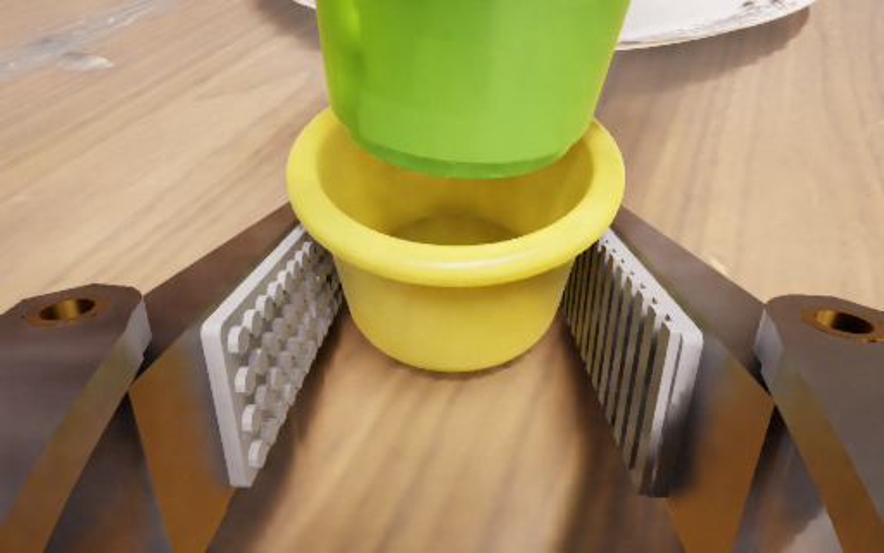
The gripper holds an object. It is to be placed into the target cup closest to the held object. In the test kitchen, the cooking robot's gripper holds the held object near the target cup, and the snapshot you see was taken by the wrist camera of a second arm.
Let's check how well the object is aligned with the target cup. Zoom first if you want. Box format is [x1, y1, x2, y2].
[170, 0, 710, 540]
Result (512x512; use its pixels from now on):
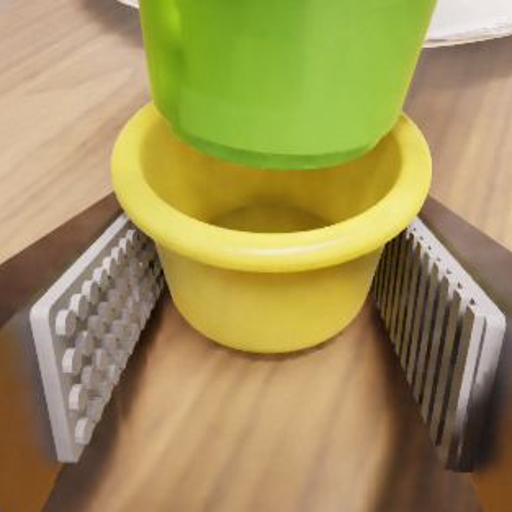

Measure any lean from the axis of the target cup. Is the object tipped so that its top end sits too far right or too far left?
right

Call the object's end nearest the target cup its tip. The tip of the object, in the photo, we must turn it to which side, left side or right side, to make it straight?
right

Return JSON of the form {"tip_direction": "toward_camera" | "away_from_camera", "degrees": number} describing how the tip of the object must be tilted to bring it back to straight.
{"tip_direction": "away_from_camera", "degrees": 6}

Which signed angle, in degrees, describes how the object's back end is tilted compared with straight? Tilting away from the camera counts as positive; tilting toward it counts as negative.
+6°

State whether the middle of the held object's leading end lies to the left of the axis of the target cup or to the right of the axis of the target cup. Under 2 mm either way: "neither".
neither
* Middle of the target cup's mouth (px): (270, 140)
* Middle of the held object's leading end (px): (273, 113)
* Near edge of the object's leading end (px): (273, 170)
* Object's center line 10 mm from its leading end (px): (279, 51)
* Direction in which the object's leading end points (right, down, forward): [-0.07, 0.74, 0.66]
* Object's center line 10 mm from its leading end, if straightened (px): (274, 53)
